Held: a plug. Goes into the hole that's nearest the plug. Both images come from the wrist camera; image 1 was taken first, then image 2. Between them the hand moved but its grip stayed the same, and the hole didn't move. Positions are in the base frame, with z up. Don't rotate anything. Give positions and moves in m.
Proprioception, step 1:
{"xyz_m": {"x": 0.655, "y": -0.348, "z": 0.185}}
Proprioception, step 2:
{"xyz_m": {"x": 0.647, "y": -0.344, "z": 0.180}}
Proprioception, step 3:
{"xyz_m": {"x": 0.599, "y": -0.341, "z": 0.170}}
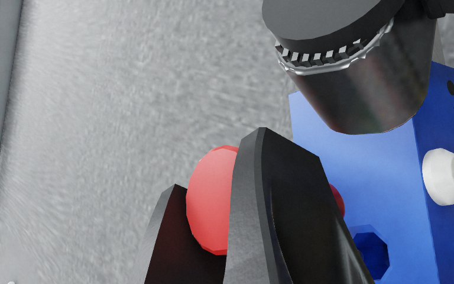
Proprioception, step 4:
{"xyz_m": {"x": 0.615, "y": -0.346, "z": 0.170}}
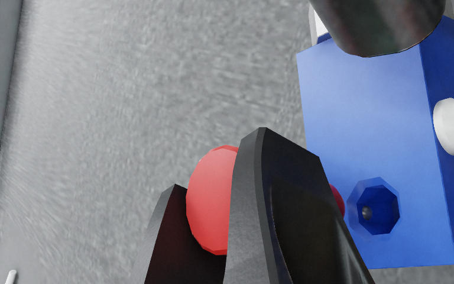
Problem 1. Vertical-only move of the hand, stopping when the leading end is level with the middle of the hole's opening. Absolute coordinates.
{"x": 0.615, "y": -0.346, "z": 0.134}
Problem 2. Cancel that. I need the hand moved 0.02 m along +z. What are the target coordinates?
{"x": 0.615, "y": -0.346, "z": 0.190}
